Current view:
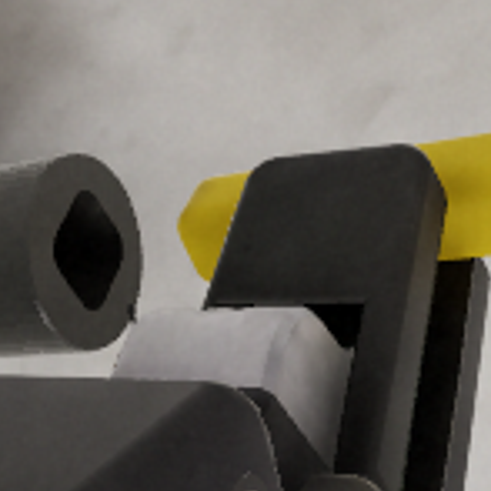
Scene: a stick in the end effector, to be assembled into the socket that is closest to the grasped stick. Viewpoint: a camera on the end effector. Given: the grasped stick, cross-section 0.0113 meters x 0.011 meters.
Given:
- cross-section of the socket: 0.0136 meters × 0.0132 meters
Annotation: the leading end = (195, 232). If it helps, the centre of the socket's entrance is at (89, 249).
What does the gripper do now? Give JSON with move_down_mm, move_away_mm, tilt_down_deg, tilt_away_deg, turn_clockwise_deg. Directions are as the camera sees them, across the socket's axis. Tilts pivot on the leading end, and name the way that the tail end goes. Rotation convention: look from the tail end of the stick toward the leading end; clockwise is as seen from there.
{"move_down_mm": 0.5, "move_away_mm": 0.1, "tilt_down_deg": 0, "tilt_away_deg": 0, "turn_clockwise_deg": -8}
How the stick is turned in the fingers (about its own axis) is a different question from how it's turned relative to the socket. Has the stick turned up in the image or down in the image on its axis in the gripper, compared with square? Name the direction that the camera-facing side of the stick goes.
up
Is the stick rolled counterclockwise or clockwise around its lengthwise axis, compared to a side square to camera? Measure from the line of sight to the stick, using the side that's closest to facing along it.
counterclockwise
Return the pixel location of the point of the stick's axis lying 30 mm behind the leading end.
(424, 201)
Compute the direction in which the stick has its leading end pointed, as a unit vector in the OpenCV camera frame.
[-0.84, 0.22, 0.49]
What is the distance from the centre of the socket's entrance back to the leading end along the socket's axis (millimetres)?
16.8 mm
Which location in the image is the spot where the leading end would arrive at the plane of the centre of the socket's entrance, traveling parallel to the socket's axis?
(88, 246)
